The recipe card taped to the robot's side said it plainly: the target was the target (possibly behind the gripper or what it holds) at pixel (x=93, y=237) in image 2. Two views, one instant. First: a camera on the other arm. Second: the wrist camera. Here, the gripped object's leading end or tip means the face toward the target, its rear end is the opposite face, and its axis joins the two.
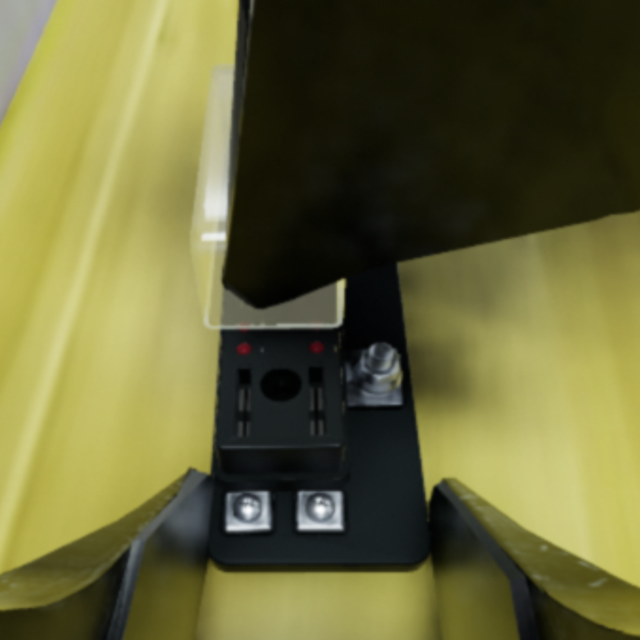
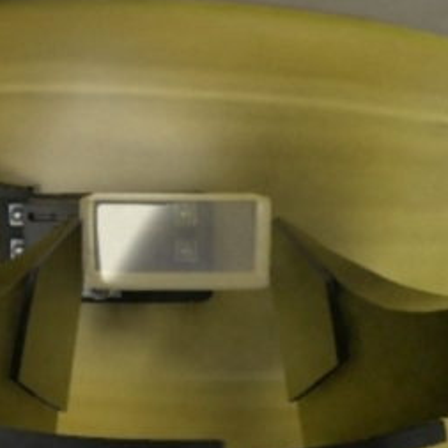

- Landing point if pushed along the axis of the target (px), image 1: (276, 238)
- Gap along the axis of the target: 3.1 mm
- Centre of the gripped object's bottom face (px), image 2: (174, 234)
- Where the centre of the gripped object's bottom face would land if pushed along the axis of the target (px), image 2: (174, 233)
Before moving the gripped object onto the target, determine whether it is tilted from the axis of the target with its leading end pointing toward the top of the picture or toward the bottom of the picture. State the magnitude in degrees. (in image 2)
0°
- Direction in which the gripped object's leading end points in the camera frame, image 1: [0.05, 0.49, 0.87]
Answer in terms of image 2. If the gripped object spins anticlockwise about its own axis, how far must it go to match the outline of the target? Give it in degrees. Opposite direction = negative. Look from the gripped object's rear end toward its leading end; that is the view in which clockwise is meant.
1
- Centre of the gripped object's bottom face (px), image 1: (275, 228)
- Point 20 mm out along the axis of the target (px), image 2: (83, 244)
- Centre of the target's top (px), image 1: (280, 335)
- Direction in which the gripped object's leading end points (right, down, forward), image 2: [0.01, -0.02, 1.00]
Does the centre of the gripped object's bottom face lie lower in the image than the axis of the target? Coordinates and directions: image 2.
No
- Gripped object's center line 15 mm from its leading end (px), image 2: (175, 240)
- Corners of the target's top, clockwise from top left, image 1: (225, 244), (336, 241), (347, 447), (211, 449)
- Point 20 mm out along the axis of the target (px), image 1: (277, 272)
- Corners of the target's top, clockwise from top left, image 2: (20, 202), (169, 200), (170, 271), (23, 270)
